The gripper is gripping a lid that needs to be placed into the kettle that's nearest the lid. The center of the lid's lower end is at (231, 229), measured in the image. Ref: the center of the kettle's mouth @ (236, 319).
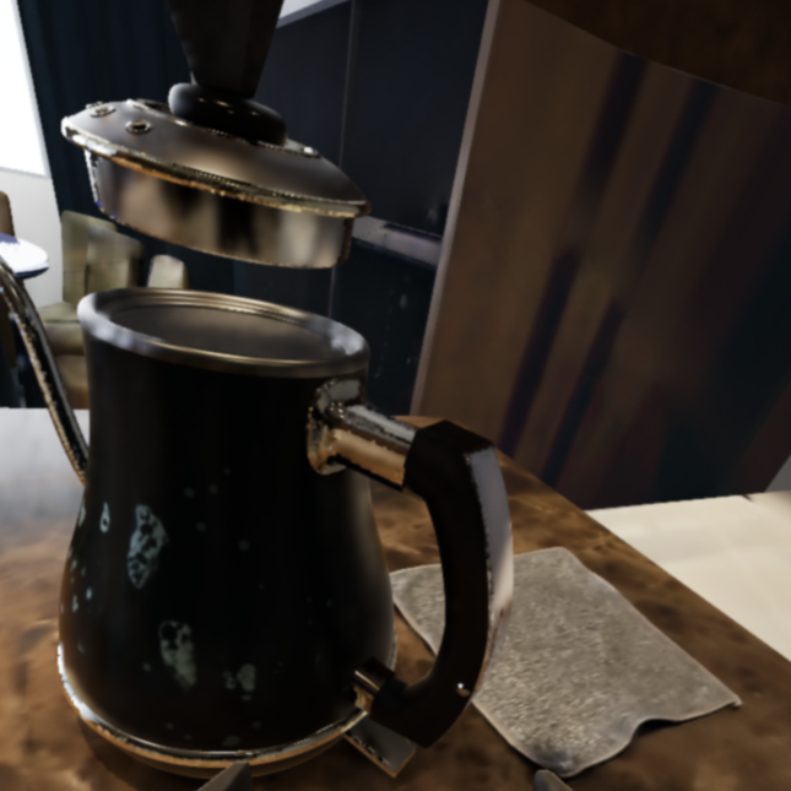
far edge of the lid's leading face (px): (231, 208)
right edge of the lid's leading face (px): (346, 255)
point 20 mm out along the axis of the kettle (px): (234, 246)
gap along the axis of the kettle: 24.5 mm
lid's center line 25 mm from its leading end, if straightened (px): (228, 113)
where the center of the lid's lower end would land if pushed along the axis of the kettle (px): (233, 322)
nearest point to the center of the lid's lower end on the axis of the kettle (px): (234, 228)

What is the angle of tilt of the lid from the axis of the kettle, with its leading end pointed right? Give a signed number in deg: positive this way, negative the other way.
-1

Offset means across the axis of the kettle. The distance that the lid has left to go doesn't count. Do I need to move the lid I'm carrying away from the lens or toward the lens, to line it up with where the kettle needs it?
I need to move it away from the lens.

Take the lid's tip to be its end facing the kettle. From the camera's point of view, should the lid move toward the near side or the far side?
Toward the far side.

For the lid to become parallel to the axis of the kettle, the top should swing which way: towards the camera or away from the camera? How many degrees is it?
away, 6°

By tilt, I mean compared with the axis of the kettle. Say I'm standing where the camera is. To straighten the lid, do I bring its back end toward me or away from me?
Away
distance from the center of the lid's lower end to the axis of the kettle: 4.9 mm
